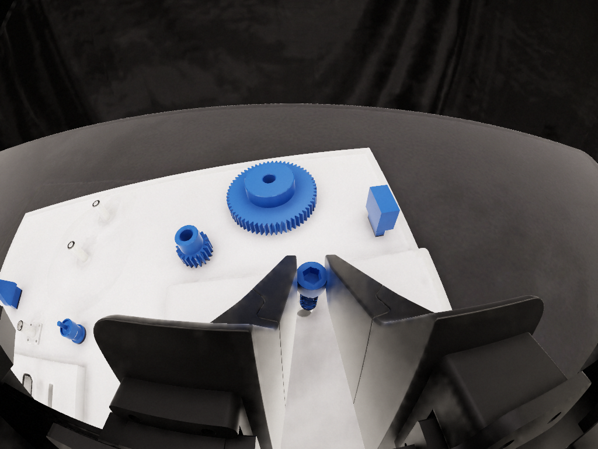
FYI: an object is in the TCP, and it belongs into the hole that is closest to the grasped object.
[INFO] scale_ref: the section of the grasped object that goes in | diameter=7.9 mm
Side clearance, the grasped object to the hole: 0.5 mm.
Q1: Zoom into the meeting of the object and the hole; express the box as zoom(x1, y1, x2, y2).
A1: zoom(260, 260, 360, 360)
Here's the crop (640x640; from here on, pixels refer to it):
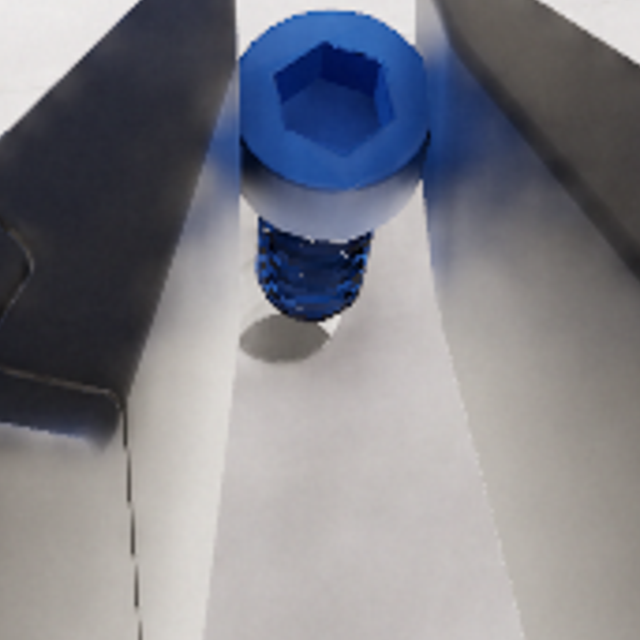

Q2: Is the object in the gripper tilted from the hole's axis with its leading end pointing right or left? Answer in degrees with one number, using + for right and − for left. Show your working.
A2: Leading end at (309, 272)
20 mm back along its center line: (325, 153)
If it were straight, that would be at (304, 156)
The difference has a component of 21.2 px right
At about 15.95 px/mm, that's 21.2 / 15.95 = 1.3 mm
Its back end leans asin(1.3 / 20) = 4° that way, so its leading end points left
So: -4

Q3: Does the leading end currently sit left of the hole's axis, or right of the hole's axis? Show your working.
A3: Leading end at (309, 272), hole at (280, 307)
Gap along the axis ≈ 7.3 mm
Pushed straight in, it lands at (311, 306)
Its miss has a component of 31.1 px right
Scale that way ≈ 13.12 px/mm
Offset = 31.1 / 13.12 = 2.4 mm
So: right

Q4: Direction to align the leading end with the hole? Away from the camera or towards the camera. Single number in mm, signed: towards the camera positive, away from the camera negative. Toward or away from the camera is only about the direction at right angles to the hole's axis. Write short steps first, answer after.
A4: Leading end at (309, 272), hole at (280, 307)
Gap along the axis ≈ 7.3 mm
Pushed straight in, it lands at (311, 306)
Its miss has a component of 1.4 px towards the camera
Scale that way ≈ 12.11 px/mm
Offset = 1.4 / 12.11 = 0.1 mm
So: -0.1
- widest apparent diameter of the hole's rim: 118 px
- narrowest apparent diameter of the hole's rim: 109 px
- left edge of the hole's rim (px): (220, 310)
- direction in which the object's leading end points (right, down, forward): [-0.02, 0.62, 0.78]
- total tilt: 4 degrees
